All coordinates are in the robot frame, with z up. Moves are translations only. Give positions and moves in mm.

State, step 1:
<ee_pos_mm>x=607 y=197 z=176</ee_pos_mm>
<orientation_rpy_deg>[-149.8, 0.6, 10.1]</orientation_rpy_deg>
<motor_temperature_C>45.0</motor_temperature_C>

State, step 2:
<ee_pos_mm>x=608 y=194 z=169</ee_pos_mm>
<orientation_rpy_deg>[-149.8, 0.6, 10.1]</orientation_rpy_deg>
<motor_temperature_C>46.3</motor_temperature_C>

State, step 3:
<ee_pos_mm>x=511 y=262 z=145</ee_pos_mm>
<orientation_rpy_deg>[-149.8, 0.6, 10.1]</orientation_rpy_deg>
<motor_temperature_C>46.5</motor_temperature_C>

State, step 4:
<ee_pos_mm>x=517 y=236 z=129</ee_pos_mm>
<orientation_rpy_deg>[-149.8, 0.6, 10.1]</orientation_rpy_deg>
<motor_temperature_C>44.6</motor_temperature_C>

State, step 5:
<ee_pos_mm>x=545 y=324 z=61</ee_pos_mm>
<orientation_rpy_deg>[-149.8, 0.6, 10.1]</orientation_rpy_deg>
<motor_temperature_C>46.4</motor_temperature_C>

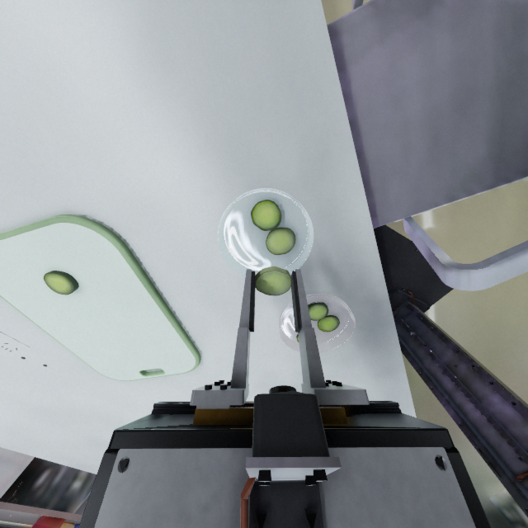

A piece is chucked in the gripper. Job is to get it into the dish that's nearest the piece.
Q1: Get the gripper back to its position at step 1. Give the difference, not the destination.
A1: x=62 y=-127 z=115
